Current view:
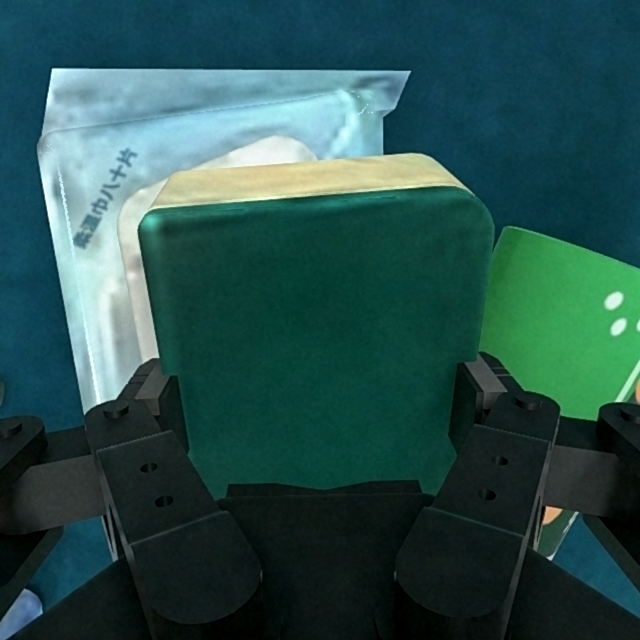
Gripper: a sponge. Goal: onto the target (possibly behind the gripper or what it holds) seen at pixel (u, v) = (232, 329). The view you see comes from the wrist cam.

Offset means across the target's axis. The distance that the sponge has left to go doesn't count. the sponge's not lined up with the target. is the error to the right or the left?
to the right

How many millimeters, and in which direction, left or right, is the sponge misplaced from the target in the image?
26.4 mm, right

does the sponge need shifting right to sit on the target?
no

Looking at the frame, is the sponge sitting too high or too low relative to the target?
Too high

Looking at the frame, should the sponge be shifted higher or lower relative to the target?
Lower

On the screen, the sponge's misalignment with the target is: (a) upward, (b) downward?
(a) upward

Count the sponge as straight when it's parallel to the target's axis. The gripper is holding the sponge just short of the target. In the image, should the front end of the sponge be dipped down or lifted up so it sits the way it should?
down

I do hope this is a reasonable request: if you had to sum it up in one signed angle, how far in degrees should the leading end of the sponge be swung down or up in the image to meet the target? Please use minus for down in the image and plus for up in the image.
-15°

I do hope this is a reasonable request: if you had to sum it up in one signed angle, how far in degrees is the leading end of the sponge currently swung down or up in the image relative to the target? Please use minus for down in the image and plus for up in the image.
+15°
